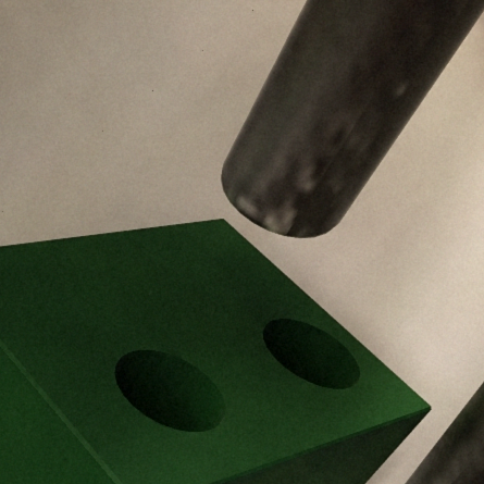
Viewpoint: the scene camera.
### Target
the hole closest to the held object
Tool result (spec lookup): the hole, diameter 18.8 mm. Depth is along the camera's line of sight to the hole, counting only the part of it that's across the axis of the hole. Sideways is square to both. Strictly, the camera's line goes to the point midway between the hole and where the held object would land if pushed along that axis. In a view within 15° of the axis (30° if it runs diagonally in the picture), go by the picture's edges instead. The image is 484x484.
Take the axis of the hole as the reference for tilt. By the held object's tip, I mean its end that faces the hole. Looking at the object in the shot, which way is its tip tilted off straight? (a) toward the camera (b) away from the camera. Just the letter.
b
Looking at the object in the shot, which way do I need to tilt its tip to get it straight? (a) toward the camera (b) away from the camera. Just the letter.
a
